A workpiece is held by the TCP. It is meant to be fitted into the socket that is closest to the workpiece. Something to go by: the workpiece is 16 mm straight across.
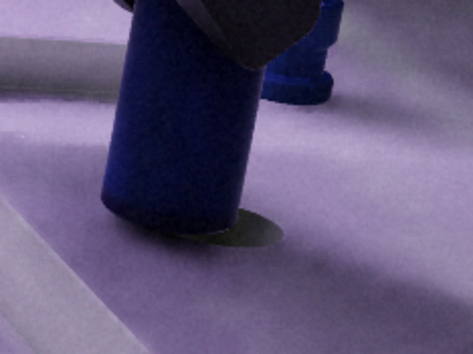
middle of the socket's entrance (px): (212, 222)
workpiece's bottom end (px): (167, 212)
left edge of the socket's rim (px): (141, 209)
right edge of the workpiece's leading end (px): (236, 225)
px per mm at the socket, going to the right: 8.6
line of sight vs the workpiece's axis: 73 degrees
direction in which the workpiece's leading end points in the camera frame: [-0.14, 0.94, 0.30]
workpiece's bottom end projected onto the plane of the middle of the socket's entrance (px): (165, 225)
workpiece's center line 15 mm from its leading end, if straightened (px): (189, 89)
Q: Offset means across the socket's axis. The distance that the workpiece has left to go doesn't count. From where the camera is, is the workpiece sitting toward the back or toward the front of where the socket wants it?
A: front
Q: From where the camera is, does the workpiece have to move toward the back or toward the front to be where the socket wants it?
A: back
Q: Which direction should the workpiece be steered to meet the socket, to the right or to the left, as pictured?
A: It should be steered to the right.
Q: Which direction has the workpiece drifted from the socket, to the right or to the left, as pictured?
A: It has drifted to the left.
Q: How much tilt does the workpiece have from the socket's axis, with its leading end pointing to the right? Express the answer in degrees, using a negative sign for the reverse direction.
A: 0
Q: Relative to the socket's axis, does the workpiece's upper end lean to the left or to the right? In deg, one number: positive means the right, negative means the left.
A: 0
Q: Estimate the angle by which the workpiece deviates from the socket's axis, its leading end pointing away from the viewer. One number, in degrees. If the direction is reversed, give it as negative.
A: 0
